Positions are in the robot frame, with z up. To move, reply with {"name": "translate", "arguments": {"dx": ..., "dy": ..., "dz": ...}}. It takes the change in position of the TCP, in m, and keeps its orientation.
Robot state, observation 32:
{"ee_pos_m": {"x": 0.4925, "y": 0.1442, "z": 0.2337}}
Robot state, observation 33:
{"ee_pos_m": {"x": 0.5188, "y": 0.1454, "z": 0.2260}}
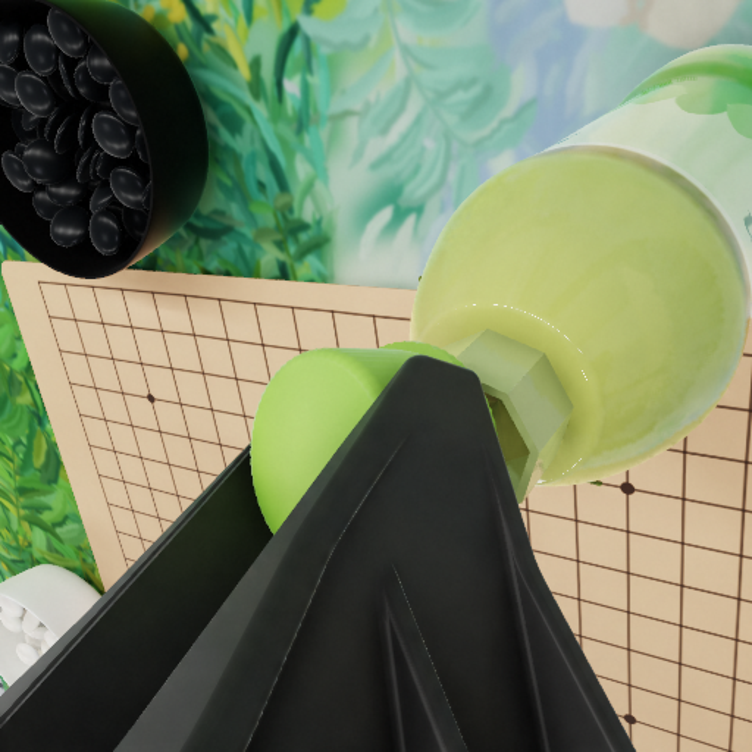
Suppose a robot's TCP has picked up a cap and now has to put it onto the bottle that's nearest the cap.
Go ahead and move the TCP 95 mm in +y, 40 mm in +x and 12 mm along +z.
{"name": "translate", "arguments": {"dx": 0.0400, "dy": 0.0950, "dz": 0.0120}}
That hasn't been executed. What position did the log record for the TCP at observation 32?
{"x": 0.4925, "y": 0.1442, "z": 0.2337}
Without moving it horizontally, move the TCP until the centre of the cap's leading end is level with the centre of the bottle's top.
{"name": "translate", "arguments": {"dx": 0.0000, "dy": 0.0000, "dz": -0.0099}}
